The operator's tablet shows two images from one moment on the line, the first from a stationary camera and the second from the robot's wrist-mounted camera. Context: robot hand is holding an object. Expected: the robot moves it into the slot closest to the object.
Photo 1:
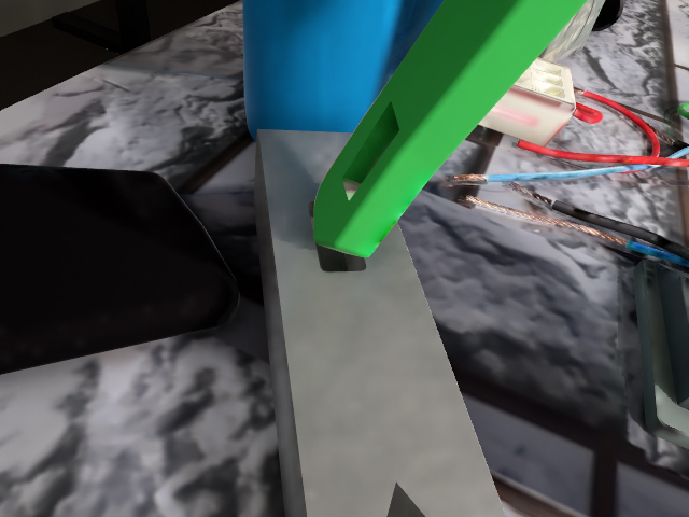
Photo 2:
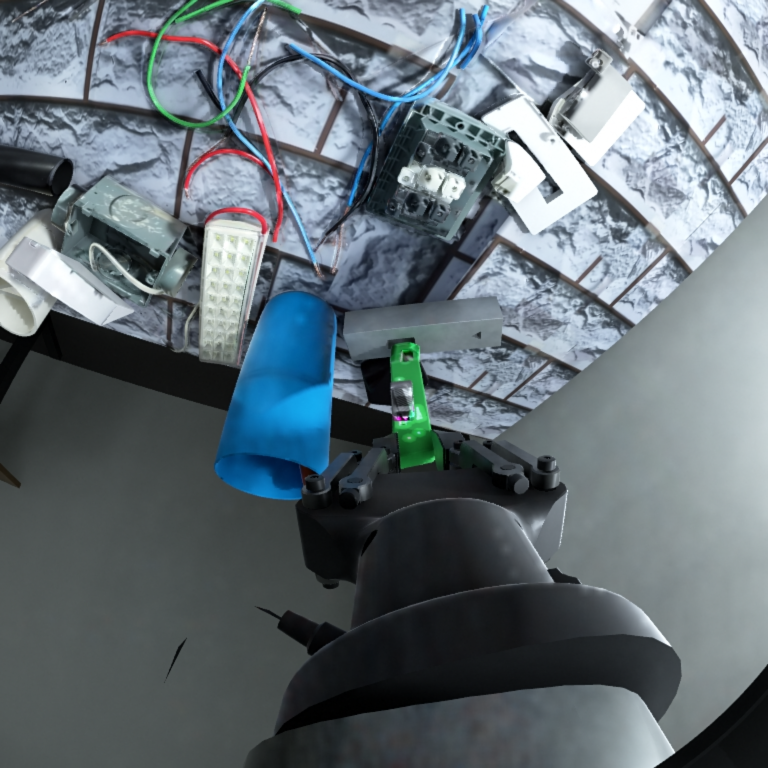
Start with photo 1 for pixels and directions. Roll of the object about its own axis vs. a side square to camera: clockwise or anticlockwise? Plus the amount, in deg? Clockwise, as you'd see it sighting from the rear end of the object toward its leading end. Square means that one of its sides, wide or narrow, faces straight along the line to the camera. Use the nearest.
30 degrees anticlockwise
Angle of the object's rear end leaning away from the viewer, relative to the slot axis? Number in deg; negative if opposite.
5
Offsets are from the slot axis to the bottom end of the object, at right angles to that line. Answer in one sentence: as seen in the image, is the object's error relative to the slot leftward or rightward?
Its error is leftward.
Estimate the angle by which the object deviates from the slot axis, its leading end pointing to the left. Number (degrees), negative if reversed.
20
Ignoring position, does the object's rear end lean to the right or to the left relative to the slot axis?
right
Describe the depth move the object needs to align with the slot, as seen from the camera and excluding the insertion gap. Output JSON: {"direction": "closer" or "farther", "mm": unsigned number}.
{"direction": "farther", "mm": 4.0}
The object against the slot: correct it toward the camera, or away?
away
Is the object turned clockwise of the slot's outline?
Yes.
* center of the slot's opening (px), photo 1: (335, 234)
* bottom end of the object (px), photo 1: (329, 236)
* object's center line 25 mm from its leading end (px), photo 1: (382, 165)
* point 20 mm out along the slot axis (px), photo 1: (348, 174)
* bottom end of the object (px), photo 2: (404, 347)
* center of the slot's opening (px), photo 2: (400, 343)
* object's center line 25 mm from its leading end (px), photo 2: (405, 359)
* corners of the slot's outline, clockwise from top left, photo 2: (385, 340), (414, 337), (415, 346), (387, 349)
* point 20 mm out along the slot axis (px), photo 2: (401, 359)
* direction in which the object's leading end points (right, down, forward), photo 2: [0.02, -0.53, 0.85]
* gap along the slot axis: 2.6 mm
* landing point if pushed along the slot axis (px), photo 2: (404, 344)
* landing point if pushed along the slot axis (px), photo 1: (327, 243)
